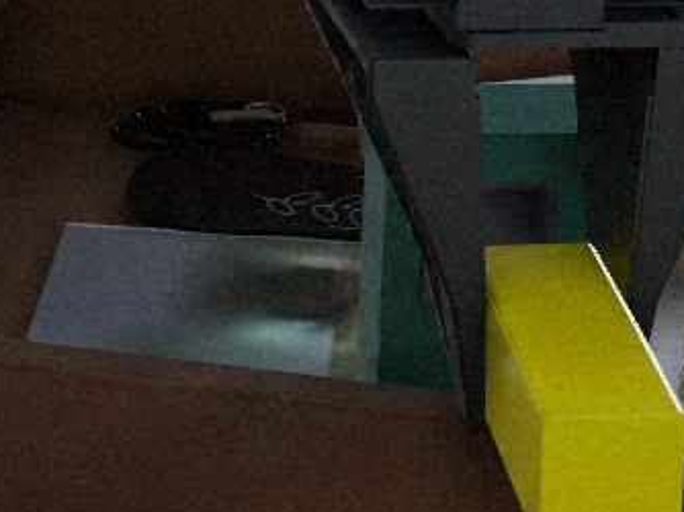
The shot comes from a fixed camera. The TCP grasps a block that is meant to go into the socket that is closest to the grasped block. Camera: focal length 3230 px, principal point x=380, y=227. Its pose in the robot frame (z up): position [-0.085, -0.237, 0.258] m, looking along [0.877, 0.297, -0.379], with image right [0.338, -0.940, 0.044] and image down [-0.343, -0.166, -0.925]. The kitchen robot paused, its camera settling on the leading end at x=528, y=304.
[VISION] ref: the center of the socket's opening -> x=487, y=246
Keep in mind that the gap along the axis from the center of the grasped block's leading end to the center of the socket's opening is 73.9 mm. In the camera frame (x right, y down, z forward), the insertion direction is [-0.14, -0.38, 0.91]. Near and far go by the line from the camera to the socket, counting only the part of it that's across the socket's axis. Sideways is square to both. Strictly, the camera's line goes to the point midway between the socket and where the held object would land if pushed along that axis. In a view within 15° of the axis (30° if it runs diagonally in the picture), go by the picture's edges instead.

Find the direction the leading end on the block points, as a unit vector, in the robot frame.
[0.88, 0.47, -0.01]

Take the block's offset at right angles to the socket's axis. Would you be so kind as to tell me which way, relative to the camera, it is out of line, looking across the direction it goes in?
Toward the camera

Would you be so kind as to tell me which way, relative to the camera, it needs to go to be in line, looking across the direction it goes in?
Away from the camera

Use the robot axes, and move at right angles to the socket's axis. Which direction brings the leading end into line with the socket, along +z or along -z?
-z

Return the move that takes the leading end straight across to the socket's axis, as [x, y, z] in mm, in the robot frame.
[2.4, -4.6, -18.1]

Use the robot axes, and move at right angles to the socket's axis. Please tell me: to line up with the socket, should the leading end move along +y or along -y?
-y

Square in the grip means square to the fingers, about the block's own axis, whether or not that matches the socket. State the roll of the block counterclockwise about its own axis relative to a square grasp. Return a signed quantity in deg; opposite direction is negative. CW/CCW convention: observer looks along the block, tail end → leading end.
1.0

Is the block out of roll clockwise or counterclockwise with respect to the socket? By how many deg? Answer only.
Counterclockwise, 1.0°

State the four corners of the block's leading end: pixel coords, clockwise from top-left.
x=464, y=245, x=596, y=240, x=589, y=362, x=460, y=367

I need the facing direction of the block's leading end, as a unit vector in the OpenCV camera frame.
[-0.15, -0.37, 0.92]

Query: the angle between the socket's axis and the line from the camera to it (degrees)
25.0°

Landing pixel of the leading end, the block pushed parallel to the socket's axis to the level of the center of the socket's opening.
x=469, y=174
